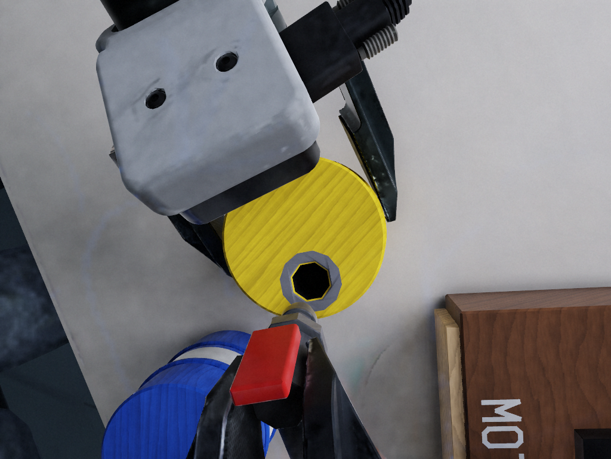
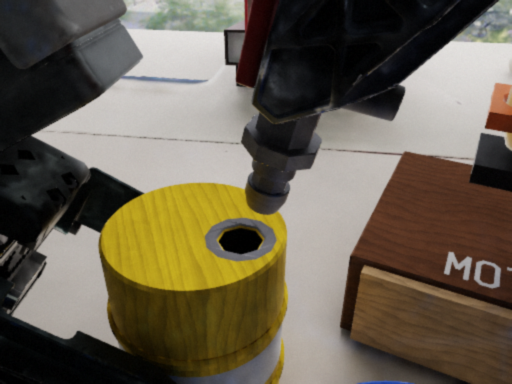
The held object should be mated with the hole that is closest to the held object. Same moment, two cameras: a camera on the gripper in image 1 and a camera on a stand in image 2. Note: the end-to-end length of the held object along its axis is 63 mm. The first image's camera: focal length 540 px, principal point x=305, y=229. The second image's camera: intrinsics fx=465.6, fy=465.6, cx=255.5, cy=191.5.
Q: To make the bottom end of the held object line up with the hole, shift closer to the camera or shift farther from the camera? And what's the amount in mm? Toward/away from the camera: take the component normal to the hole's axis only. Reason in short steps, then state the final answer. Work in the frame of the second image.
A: Leading end at x=262, y=204, hole at x=240, y=238
Gap along the axis ≈ 16.7 mm
Pushed straight in, it lands at x=261, y=250
Its miss has a component of 12.1 px closer to the camera
Scale that way ≈ 2.02 px/mm
Offset = 12.1 / 2.02 = 6.0 mm
=> 6.0 mm farther
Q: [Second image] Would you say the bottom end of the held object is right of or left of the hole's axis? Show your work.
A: Leading end at x=262, y=204, hole at x=240, y=238
Gap along the axis ≈ 16.7 mm
Pushed straight in, it lands at x=261, y=250
Its miss has a component of 21.0 px right
Scale that way ≈ 3.24 px/mm
Offset = 21.0 / 3.24 = 6.5 mm
=> right
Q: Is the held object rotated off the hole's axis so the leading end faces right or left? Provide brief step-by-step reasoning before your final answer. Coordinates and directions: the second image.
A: Leading end at x=262, y=204
20 mm back along its center line: x=280, y=146
If it were straight, that would be at x=263, y=140
The difference has a component of 16.5 px right
At about 3.84 px/mm, that's 16.5 / 3.84 = 4.3 mm
Its back end leans asin(4.3 / 20) = 12° that way, so its leading end points left
=> left
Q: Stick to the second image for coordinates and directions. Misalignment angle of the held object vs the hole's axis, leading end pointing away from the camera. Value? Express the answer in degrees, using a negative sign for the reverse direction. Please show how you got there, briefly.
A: Leading end at x=262, y=204
20 mm back along its center line: x=280, y=146
If it were straight, that would be at x=263, y=140
The difference has a component of 3.7 px closer to the camera
At about 1.69 px/mm, that's 3.7 / 1.69 = 2.2 mm
Its back end leans asin(2.2 / 20) = 6° that way, so its leading end points farther from the camera
=> 6
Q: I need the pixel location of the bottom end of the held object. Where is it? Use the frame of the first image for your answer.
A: x=300, y=314
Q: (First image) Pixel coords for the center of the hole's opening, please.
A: x=310, y=281
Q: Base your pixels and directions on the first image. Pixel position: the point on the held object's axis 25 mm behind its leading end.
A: x=291, y=352
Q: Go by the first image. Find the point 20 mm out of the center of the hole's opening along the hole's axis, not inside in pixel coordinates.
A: x=304, y=290
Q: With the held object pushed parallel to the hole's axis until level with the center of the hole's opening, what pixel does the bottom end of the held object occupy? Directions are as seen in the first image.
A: x=305, y=305
